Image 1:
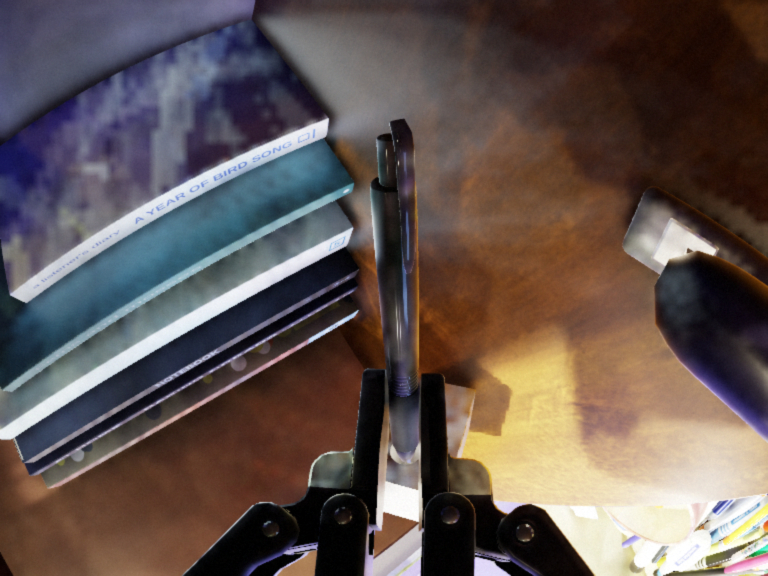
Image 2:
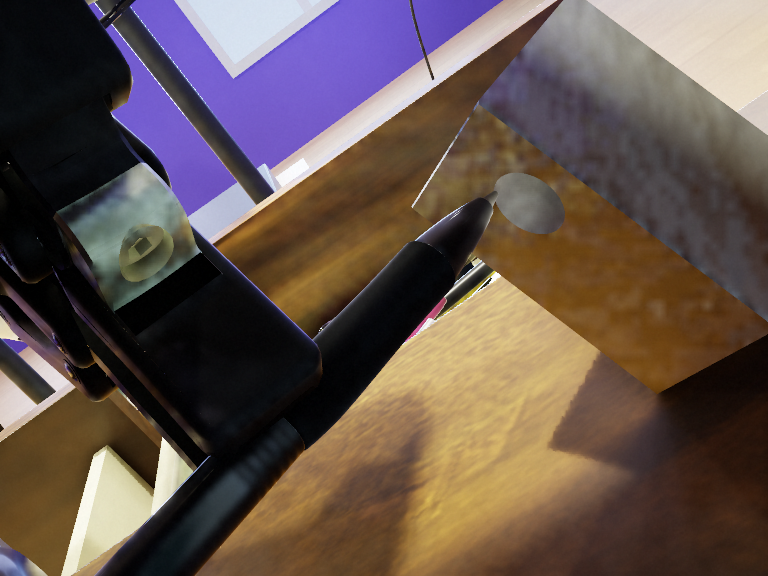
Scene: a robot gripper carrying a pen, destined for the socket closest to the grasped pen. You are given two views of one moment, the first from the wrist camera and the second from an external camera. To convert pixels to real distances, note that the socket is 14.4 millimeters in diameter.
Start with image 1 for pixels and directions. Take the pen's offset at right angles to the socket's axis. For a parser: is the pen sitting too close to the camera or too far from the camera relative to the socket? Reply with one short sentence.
It is too close to the camera.
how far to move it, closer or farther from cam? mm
farther, 6 mm
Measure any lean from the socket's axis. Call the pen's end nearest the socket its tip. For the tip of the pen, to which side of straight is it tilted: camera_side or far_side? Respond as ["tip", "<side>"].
["tip", "far_side"]
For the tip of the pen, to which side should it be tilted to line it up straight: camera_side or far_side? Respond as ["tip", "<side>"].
["tip", "camera_side"]
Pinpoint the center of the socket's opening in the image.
x=405, y=451
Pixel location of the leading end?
x=406, y=462
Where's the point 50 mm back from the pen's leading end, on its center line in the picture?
x=403, y=402
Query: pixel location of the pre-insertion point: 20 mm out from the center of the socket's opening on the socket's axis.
x=405, y=427
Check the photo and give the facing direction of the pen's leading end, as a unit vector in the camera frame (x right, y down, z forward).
[0.06, 0.77, 0.64]
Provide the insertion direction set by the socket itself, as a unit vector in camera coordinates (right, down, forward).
[0.06, 0.82, 0.58]
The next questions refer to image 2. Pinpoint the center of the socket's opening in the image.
x=528, y=204
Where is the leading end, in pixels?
x=496, y=192
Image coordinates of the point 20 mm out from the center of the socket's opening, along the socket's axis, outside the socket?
x=476, y=277
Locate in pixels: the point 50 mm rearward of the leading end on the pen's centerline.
x=326, y=378
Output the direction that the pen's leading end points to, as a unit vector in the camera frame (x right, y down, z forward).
[0.60, -0.64, 0.48]
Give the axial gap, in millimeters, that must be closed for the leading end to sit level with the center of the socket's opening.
1 mm
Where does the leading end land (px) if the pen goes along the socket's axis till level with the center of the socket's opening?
x=497, y=190
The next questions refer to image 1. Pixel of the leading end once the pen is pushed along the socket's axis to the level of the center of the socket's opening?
x=406, y=462
